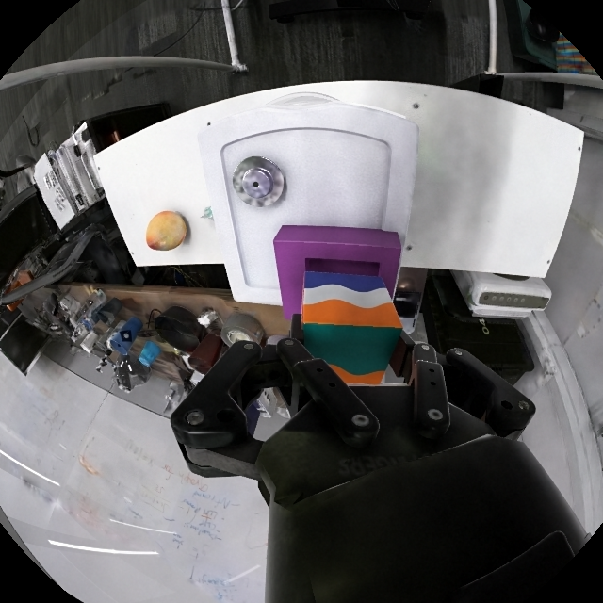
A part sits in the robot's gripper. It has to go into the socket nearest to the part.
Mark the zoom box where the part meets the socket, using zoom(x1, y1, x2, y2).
zoom(190, 190, 420, 420)
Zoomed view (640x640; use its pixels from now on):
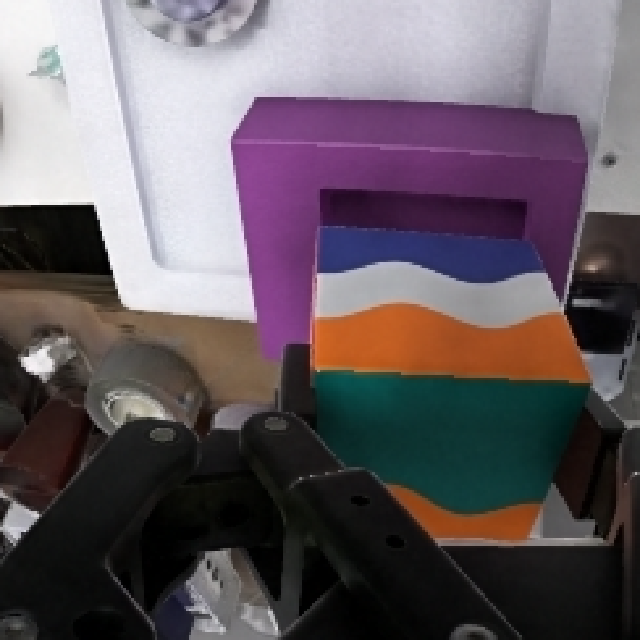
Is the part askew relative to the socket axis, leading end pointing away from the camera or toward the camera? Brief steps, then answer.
Leading end at (413, 320)
50 mm back along its center line: (431, 452)
If it were straight, that would be at (392, 466)
The difference has a component of 14.8 px toward the camera
At about 2.65 px/mm, that's 14.8 / 2.65 = 5.6 mm
Its back end leans asin(5.6 / 50) = 6° that way, so its leading end points away from the camera
Final answer: away
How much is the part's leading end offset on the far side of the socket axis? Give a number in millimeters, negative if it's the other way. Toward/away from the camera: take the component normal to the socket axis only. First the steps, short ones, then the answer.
Leading end at (413, 320), socket at (423, 278)
Gap along the axis ≈ 27.4 mm
Pushed straight in, it lands at (421, 260)
Its miss has a component of 17.8 px toward the camera
Scale that way ≈ 2.55 px/mm
Offset = 17.8 / 2.55 = 7.0 mm
Final answer: -7.0
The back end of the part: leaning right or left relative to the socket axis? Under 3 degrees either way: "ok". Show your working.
Leading end at (413, 320)
50 mm back along its center line: (431, 452)
If it were straight, that would be at (392, 466)
The difference has a component of 36.5 px right
At about 4.42 px/mm, that's 36.5 / 4.42 = 8.3 mm
Its back end leans asin(8.3 / 50) = 10° that way, so its leading end points left
Final answer: right
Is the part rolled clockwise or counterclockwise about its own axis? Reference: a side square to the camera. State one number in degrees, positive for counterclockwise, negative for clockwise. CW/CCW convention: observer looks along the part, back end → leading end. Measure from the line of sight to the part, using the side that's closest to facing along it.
-15
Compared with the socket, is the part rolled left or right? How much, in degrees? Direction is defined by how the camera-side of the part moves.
6 degrees right
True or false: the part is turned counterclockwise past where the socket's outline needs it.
False
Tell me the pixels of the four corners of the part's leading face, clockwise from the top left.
(317, 223), (533, 239), (490, 400), (305, 391)
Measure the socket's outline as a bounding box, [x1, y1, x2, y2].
[318, 187, 534, 358]
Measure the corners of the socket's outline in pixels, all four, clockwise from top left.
(318, 187), (534, 201), (510, 358), (329, 342)
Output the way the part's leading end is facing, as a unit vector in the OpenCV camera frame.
[0.03, -0.58, 0.82]
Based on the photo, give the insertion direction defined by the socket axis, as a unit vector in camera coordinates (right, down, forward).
[0.19, -0.65, 0.73]
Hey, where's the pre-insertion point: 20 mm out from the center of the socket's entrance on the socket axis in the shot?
(417, 321)
